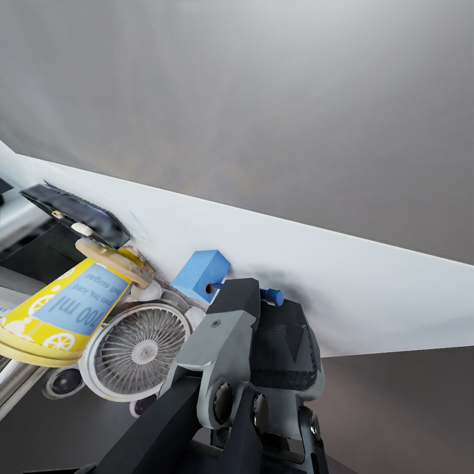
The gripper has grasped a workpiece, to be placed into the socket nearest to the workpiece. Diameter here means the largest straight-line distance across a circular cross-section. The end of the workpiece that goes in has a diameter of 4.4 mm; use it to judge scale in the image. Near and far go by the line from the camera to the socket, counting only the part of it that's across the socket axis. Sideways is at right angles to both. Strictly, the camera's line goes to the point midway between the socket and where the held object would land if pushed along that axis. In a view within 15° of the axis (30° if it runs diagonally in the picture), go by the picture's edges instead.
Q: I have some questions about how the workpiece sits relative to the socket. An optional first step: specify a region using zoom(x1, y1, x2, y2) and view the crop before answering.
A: zoom(170, 230, 270, 330)
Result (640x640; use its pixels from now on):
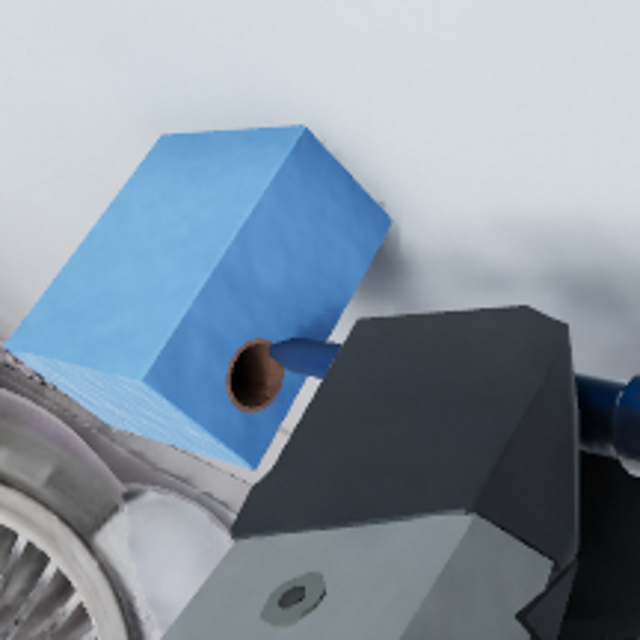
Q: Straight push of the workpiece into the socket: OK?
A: Not yet. Move the workpiece 0.003 m toward the bottom of the picture and 0.002 m toward the viewer. Then slide it straight in.
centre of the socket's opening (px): (255, 375)
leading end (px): (274, 350)
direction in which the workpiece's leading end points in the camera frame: [-0.72, 0.08, 0.69]
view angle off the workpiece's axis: 39°
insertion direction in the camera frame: [-0.72, 0.10, 0.69]
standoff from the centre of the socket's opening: 0.000 m
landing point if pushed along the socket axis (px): (272, 349)
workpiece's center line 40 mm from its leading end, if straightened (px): (547, 398)
